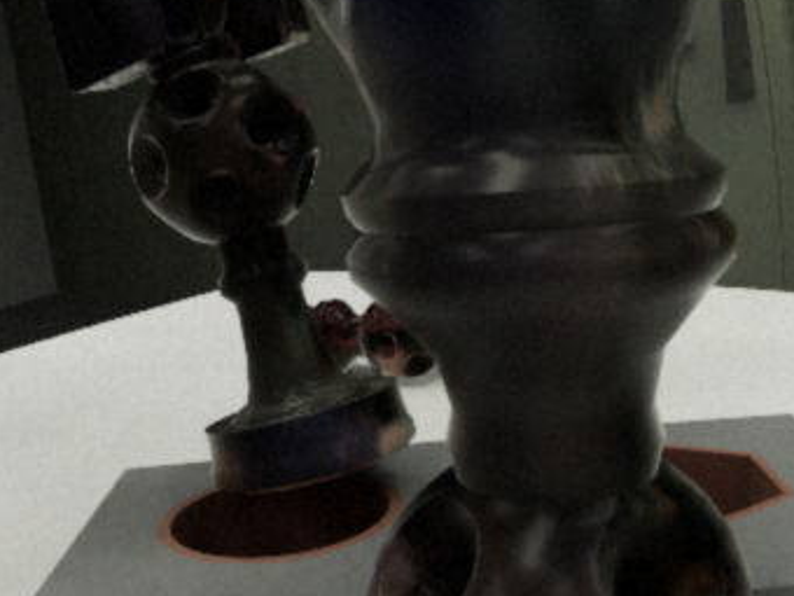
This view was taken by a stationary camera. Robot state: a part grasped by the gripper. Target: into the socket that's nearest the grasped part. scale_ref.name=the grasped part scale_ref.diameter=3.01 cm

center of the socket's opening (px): (279, 512)
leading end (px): (316, 462)
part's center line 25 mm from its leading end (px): (268, 293)
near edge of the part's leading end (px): (319, 483)
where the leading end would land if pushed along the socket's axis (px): (320, 491)
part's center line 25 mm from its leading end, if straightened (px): (293, 290)
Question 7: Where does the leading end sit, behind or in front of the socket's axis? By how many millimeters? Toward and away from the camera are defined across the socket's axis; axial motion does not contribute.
6.6 mm behind
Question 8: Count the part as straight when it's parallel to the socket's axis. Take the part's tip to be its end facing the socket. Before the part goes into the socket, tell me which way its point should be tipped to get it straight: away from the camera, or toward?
Away
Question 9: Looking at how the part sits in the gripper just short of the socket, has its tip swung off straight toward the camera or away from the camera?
Its tip has swung 8° toward the camera.
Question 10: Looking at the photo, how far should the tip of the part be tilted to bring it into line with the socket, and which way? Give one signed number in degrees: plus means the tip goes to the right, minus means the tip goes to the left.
-8°
